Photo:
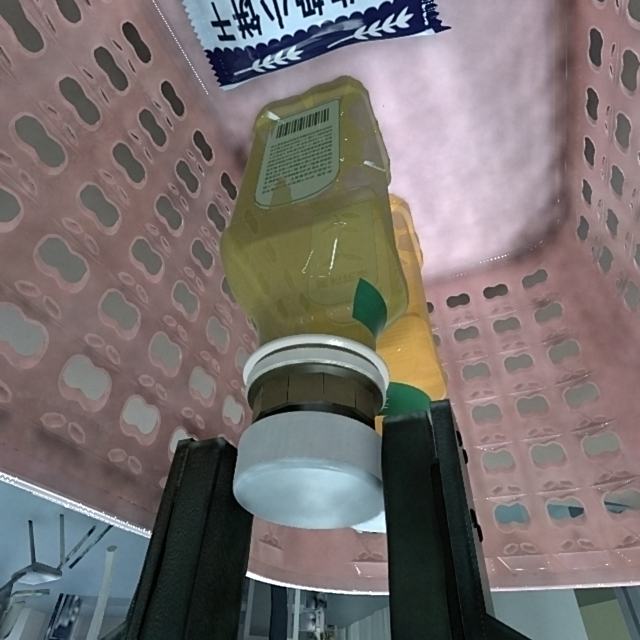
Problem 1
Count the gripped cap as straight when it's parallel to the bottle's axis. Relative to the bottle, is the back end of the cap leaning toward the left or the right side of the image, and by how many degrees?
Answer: Toward the left side, 1.7 degrees

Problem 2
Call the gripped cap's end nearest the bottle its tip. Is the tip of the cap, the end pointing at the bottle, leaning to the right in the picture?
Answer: Yes

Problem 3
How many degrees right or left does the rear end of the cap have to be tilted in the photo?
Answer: 1.7° right.

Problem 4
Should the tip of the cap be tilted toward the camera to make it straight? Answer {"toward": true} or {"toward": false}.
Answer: {"toward": true}

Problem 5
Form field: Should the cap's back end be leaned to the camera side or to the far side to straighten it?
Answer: The back end should be leaned 4.6° to the far side.

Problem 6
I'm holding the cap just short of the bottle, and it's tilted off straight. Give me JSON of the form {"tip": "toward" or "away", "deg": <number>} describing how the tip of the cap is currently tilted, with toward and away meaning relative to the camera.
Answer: {"tip": "away", "deg": 4.6}

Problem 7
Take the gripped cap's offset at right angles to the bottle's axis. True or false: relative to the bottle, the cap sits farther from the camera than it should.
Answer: True

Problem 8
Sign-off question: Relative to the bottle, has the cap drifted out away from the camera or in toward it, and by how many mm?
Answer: Out away from the camera, 1.7 mm
